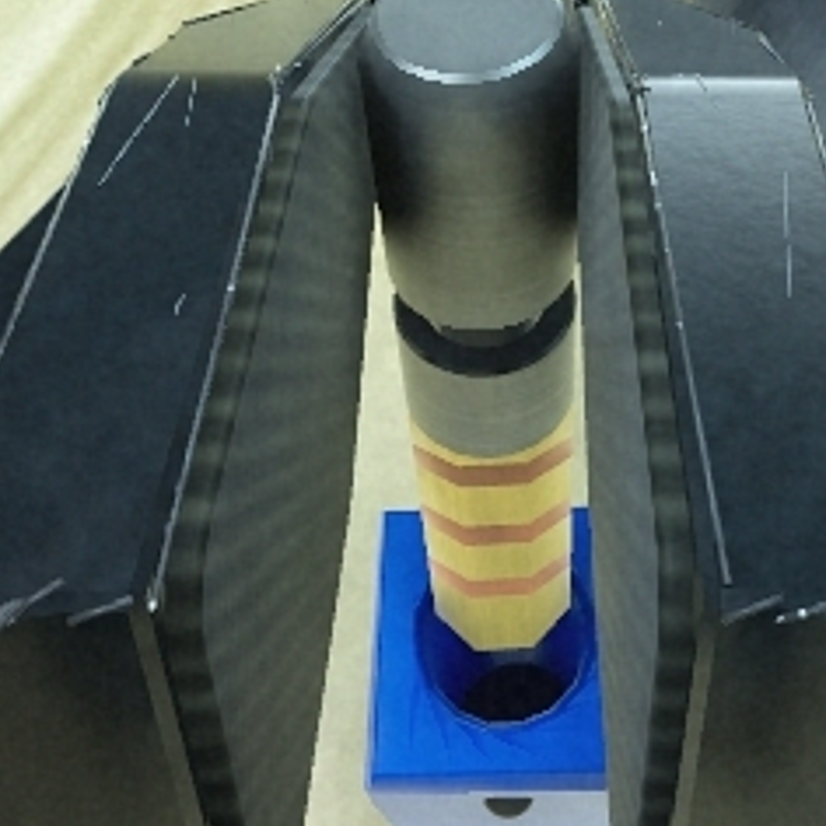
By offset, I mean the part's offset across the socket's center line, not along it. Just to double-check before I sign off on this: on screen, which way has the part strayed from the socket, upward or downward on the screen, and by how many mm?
Upward, 3.1 mm
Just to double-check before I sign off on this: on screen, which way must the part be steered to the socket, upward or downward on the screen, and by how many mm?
Downward, 3.1 mm
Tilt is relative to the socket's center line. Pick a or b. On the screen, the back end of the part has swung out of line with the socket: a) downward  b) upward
b
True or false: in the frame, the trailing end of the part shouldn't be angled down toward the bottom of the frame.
False
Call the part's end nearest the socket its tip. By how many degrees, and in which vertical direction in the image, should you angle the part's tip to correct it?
10° up
